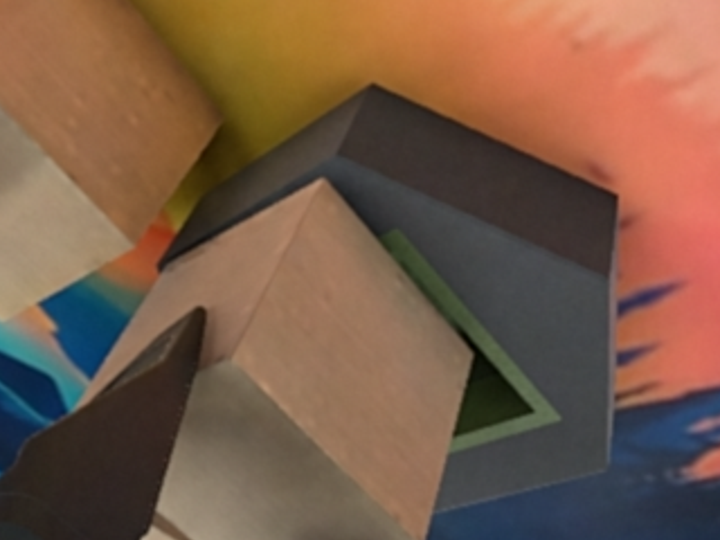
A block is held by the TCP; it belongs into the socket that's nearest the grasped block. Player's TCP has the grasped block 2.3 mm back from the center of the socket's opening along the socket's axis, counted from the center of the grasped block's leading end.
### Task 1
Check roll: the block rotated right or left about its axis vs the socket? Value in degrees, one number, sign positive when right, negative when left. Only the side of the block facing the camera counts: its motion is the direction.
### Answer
1
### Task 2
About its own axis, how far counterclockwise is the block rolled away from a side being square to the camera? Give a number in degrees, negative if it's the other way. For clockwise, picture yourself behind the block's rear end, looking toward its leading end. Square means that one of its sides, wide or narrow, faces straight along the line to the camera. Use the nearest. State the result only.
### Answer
-32
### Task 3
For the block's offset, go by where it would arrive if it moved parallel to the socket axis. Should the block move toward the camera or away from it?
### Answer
away
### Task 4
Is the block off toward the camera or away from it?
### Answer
toward
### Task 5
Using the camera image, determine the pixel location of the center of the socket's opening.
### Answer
(381, 369)
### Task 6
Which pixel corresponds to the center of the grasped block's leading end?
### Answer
(316, 307)
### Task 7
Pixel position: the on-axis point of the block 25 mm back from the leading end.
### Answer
(285, 377)
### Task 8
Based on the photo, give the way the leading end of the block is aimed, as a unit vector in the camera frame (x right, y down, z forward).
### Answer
[0.31, -0.68, 0.67]
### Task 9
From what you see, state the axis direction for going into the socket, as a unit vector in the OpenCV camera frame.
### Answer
[0.30, -0.67, 0.68]
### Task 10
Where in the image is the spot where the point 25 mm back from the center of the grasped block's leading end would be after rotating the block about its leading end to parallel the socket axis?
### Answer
(286, 376)
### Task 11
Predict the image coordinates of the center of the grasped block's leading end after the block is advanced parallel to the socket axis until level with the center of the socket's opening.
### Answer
(319, 301)
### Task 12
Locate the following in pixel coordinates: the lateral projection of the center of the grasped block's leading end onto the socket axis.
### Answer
(379, 375)
